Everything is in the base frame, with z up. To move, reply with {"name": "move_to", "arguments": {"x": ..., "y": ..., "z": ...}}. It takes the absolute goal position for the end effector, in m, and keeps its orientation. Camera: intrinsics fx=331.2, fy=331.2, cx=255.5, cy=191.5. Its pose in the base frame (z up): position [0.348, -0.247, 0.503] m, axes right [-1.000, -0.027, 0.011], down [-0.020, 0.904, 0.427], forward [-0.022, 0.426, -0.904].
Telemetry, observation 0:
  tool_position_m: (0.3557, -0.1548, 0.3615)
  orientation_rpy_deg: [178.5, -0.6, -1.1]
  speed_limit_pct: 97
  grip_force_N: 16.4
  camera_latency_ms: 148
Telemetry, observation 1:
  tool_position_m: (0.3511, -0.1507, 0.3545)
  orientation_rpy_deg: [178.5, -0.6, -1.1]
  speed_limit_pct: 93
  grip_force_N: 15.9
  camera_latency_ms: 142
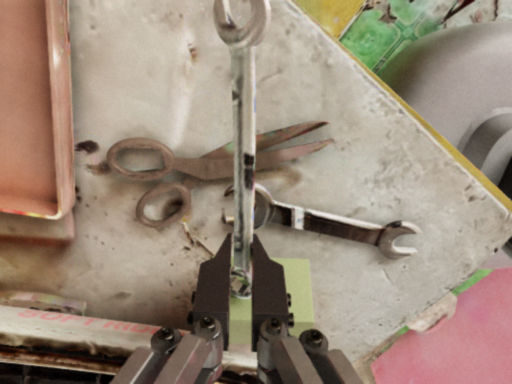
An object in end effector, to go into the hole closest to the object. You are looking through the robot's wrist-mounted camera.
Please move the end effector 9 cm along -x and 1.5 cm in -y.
{"name": "move_to", "arguments": {"x": 0.2611, "y": -0.1657, "z": 0.3545}}
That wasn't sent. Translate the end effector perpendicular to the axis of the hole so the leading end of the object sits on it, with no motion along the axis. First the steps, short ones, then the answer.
Now at (0.3511, -0.1507, 0.3545)
Move by (-0.0005, -0.0027, -0.0061)
x: 0.3511 - 0.0005 = 0.3506
y: -0.1507 - 0.0027 = -0.1534
z: 0.3545 - 0.0061 = 0.3484
Answer: {"name": "move_to", "arguments": {"x": 0.3506, "y": -0.1534, "z": 0.3484}}
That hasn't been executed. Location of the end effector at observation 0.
(0.3557, -0.1548, 0.3615)
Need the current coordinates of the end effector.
(0.3511, -0.1507, 0.3545)
